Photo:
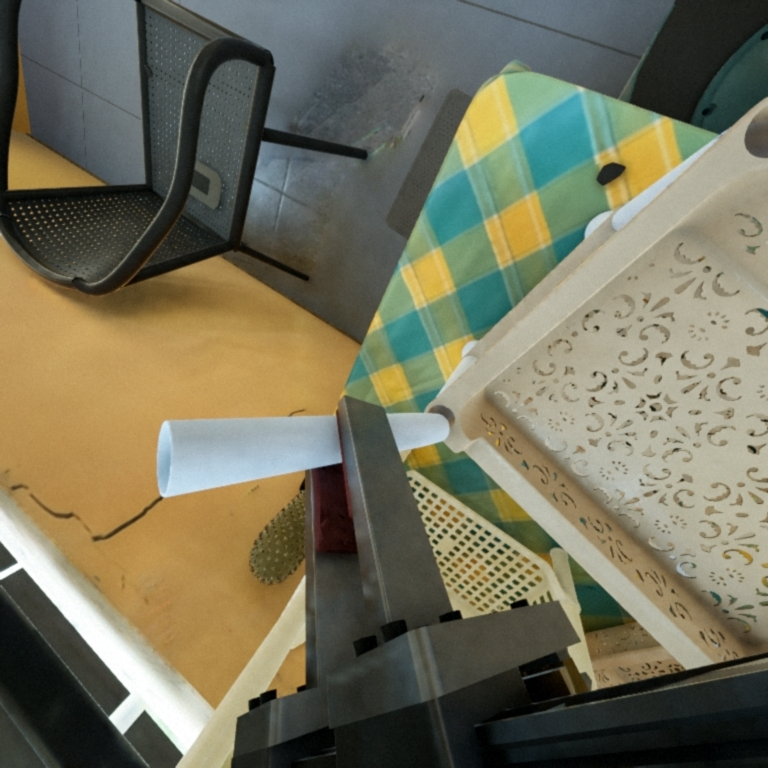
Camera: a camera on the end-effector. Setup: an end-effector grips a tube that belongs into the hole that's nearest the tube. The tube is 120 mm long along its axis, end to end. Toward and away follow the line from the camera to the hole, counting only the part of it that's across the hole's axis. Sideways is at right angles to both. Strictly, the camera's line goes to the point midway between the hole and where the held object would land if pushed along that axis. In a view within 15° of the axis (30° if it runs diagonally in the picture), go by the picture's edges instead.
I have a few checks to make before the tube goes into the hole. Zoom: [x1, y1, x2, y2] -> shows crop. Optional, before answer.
[350, 360, 480, 490]
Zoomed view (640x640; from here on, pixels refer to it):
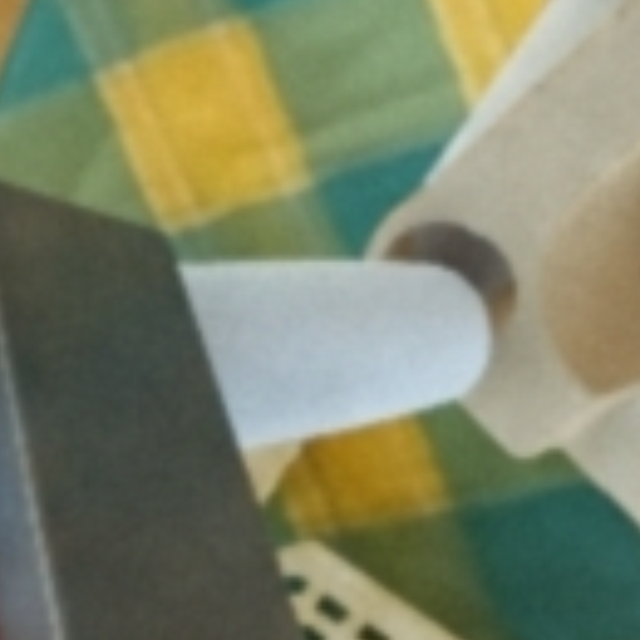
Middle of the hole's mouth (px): x=446, y=286
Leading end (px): x=431, y=332
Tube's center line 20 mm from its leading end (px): x=324, y=344
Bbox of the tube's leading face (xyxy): [375, 264, 492, 401]
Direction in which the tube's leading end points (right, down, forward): [0.69, 0.05, 0.72]
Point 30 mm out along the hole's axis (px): x=381, y=410
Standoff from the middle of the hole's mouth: 7.7 mm
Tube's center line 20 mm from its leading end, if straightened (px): x=387, y=419
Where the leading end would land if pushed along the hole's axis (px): x=446, y=304
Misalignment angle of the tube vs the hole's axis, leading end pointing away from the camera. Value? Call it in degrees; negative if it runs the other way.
9
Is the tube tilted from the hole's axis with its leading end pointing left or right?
Right
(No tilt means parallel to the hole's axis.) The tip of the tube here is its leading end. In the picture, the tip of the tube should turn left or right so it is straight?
left
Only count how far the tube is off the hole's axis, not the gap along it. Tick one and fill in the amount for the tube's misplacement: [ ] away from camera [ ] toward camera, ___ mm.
Away from camera, 2.1 mm
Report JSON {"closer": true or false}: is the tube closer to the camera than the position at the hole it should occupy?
{"closer": false}
